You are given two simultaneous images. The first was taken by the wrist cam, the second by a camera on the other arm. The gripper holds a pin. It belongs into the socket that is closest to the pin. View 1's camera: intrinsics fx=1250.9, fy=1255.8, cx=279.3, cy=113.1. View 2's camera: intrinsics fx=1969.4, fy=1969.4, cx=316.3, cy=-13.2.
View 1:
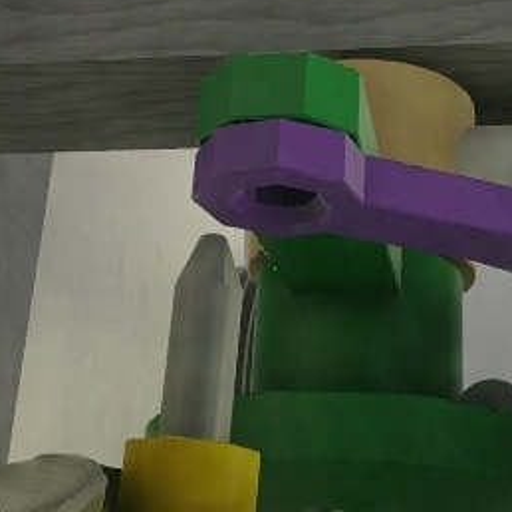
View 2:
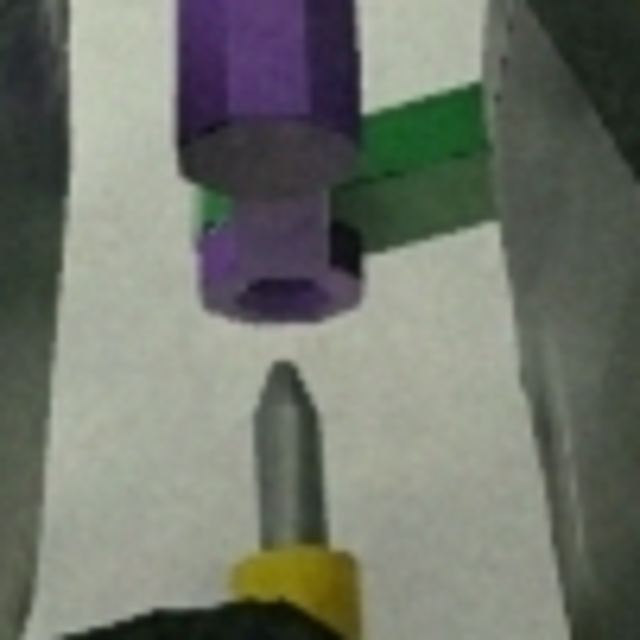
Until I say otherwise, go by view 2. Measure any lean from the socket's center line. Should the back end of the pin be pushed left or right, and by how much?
Left, 1.6°
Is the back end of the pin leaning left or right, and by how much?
Right, 1.6°
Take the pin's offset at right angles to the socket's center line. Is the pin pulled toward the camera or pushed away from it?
pushed
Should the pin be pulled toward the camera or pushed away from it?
pulled
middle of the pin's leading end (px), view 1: [214, 236]
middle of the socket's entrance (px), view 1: [279, 204]
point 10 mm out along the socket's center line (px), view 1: [274, 293]
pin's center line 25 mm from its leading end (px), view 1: [188, 480]
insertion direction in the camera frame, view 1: [0.06, -0.90, 0.44]
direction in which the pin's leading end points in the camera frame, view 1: [0.08, -0.91, 0.42]
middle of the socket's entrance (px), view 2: [282, 295]
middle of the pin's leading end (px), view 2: [283, 363]
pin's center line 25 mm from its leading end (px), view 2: [297, 592]
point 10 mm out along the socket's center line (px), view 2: [285, 384]
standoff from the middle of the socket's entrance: 5.0 mm
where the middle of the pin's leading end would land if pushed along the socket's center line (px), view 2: [281, 320]
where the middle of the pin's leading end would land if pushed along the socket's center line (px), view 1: [217, 191]
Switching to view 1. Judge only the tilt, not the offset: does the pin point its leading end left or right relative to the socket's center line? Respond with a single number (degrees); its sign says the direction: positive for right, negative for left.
0.8
